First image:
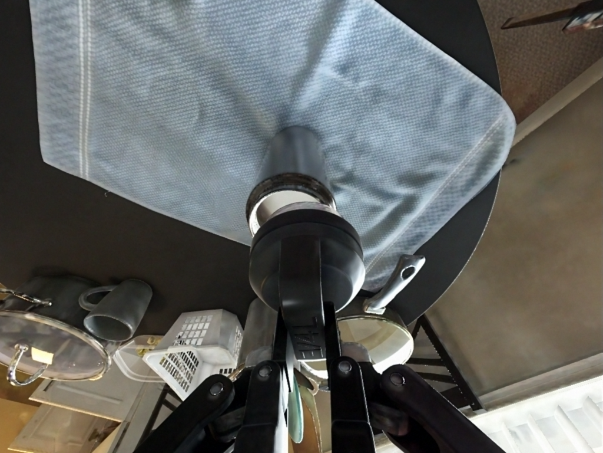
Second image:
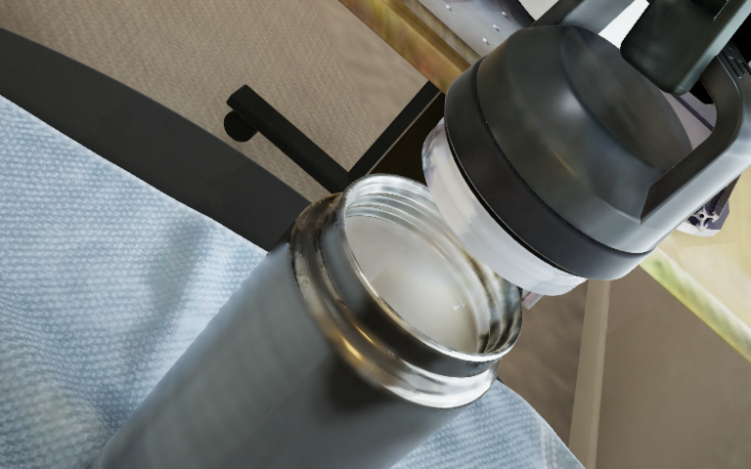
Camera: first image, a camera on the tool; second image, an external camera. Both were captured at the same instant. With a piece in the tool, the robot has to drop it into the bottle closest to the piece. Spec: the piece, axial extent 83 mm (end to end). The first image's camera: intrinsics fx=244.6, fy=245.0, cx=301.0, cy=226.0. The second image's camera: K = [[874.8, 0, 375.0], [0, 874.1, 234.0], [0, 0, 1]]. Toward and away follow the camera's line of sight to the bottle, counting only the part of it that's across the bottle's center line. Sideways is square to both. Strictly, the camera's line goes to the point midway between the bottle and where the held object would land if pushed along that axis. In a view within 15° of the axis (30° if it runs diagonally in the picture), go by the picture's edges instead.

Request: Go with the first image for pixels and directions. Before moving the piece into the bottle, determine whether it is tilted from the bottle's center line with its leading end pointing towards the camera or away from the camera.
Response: towards
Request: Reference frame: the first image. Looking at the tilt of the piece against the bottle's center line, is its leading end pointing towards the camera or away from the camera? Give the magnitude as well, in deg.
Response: 3 deg towards
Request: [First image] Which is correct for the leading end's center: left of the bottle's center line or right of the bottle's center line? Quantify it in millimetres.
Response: 13 mm right
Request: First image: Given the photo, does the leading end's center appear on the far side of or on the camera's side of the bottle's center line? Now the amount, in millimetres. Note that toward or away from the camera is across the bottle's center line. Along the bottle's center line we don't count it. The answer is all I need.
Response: 6 mm to the camera's side
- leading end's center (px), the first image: (305,238)
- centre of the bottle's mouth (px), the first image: (290,227)
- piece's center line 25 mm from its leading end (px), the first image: (306,261)
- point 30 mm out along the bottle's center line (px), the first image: (289,249)
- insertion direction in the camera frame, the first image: [0.00, -0.56, 0.83]
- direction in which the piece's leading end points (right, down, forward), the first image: [0.00, -0.60, 0.80]
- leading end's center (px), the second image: (505,205)
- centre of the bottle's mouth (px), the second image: (436,260)
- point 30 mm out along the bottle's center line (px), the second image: (496,202)
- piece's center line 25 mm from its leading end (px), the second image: (560,158)
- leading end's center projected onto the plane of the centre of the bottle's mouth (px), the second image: (458,250)
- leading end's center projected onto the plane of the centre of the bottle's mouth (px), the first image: (305,221)
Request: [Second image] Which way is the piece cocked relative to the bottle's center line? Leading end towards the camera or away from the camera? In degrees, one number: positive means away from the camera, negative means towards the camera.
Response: 2
